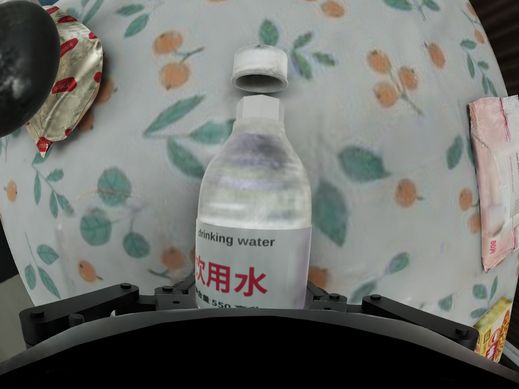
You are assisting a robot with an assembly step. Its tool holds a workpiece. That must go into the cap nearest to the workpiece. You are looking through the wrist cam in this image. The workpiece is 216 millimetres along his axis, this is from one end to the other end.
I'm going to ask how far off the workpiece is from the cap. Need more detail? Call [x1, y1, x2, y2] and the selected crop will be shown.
[150, 10, 400, 260]
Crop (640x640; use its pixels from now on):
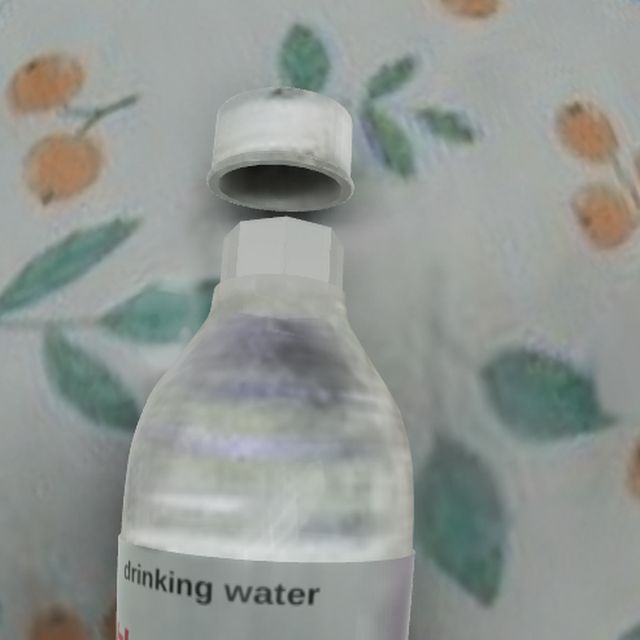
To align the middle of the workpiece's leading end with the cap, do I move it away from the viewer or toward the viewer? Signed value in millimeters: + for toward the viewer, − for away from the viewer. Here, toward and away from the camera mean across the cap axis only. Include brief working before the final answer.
Leading end at (284,240), cap at (280,188)
Gap along the axis ≈ 11.8 mm
Pushed straight in, it lands at (287,190)
Its miss has a component of 1.4 px away from the viewer
Scale that way ≈ 1.61 px/mm
Offset = 1.4 / 1.61 = 0.9 mm
=> 0.9
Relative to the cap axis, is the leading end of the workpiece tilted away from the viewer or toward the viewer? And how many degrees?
6° away
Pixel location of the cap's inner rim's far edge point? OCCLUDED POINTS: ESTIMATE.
(279,208)
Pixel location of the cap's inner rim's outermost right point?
(342,193)
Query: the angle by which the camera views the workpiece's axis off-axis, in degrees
68
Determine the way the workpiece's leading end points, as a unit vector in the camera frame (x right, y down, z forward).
[0.05, -1.00, 0.01]
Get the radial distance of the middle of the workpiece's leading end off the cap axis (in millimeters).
1.8
